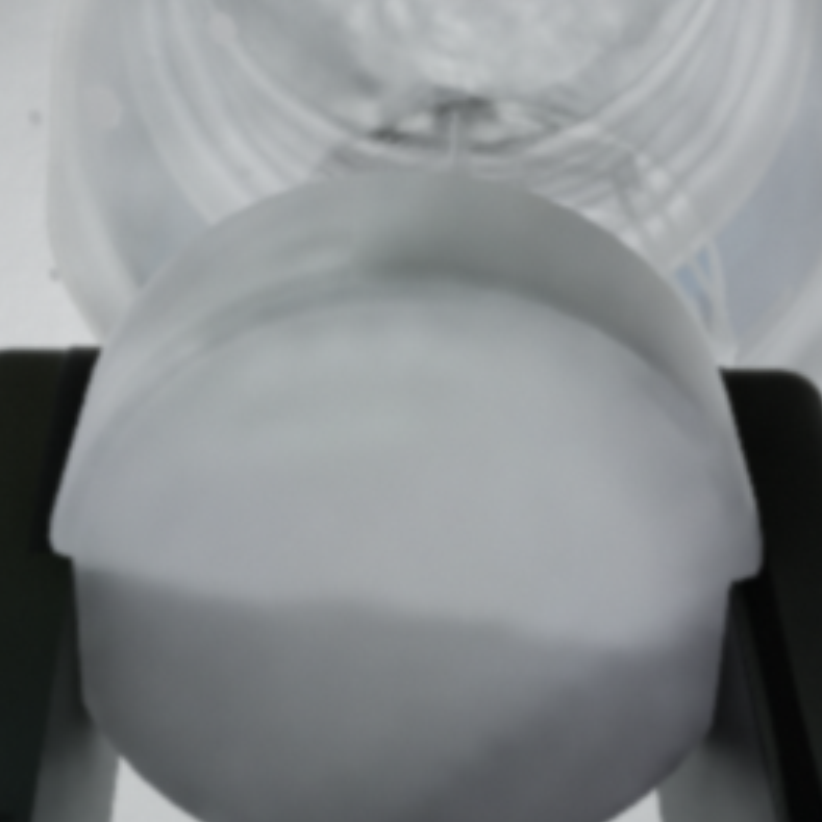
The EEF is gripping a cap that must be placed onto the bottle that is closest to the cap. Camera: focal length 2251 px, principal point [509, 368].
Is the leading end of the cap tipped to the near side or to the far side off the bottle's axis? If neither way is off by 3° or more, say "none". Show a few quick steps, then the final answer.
Leading end at [408, 461]
10 mm back along its center line: [407, 579]
If it were straight, that would be at [405, 553]
The difference has a component of 26.5 px to the far side
At about 21.83 px/mm, that's 26.5 / 21.83 = 1.2 mm
Its tail end leans asin(1.2 / 10) = 7° that way, so its leading end points to the near side
Final answer: near side
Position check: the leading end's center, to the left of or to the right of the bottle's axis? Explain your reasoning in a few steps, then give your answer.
Leading end at [408, 461], bottle at [499, 384]
Gap along the axis ≈ 9.9 mm
Pushed straight on, it lands at [410, 385]
Its miss has a component of 88.7 px left
Scale that way ≈ 20.07 px/mm
Offset = 88.7 / 20.07 = 4.4 mm
Final answer: left
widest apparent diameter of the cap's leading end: 648 px
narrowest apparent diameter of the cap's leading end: 563 px
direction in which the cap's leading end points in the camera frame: [-0.04, -0.45, 0.89]
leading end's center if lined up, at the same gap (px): [505, 460]
